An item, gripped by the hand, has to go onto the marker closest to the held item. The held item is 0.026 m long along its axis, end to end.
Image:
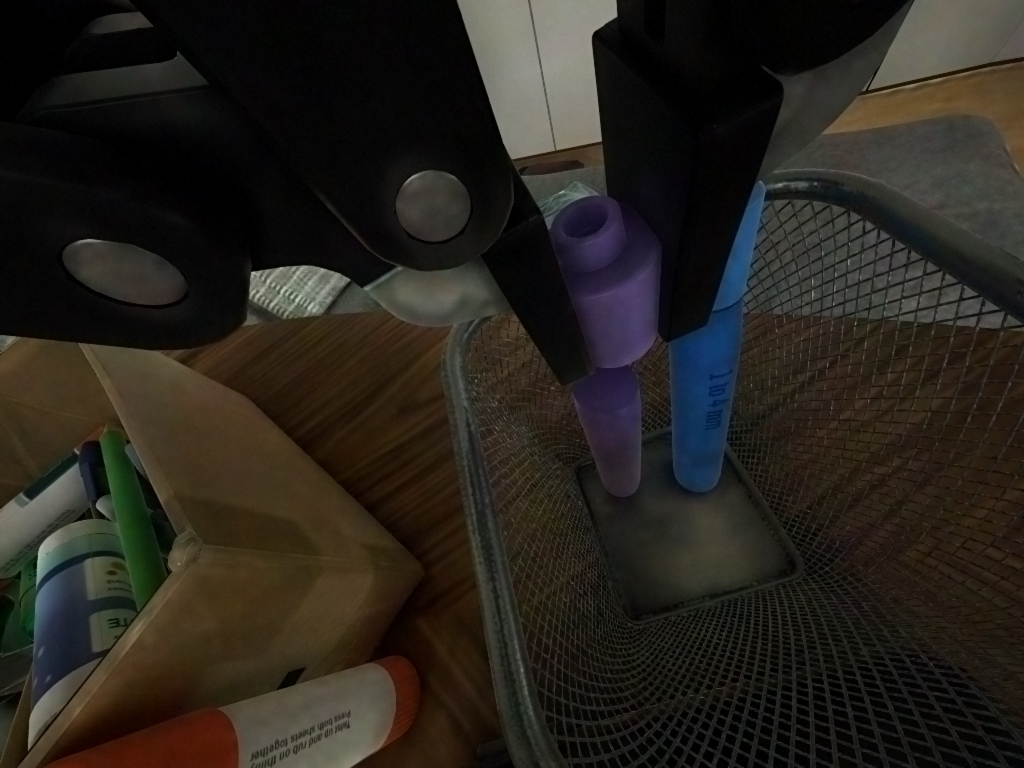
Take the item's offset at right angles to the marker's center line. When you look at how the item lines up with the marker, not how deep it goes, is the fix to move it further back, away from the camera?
Yes

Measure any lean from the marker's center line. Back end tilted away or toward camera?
toward

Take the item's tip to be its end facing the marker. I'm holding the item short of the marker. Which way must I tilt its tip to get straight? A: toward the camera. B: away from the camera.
A

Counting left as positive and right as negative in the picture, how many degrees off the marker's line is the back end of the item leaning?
5°

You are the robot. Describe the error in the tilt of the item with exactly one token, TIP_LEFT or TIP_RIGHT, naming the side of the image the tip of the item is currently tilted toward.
TIP_RIGHT

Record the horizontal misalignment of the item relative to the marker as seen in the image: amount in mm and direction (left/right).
2.6 mm right

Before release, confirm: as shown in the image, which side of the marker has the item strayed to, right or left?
Right

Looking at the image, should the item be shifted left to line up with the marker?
Yes
